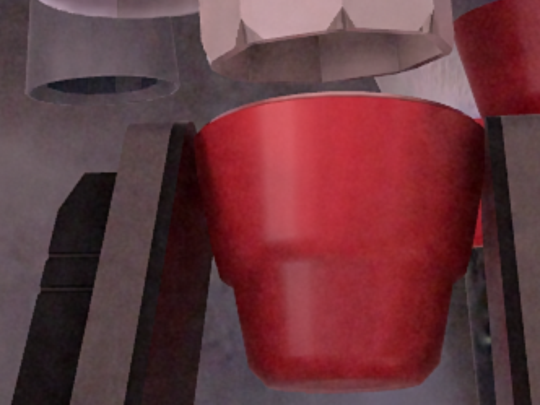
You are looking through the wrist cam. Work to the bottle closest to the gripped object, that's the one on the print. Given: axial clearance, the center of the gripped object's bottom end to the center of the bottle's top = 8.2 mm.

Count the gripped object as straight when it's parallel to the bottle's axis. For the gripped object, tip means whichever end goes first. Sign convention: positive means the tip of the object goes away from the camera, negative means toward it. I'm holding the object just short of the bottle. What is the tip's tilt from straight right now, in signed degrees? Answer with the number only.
9.6
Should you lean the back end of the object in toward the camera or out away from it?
away
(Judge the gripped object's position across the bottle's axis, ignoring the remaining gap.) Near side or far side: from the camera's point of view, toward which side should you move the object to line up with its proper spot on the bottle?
Near side
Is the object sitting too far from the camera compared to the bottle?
Yes
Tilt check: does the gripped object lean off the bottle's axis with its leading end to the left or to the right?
right
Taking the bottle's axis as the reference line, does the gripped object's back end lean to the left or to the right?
left
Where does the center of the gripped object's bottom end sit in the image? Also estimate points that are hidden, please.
(341, 140)
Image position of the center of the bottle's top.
(332, 58)
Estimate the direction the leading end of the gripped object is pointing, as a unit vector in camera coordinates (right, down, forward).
[-0.02, -0.93, 0.37]
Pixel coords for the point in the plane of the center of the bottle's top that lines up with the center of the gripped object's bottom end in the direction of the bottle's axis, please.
(335, 72)
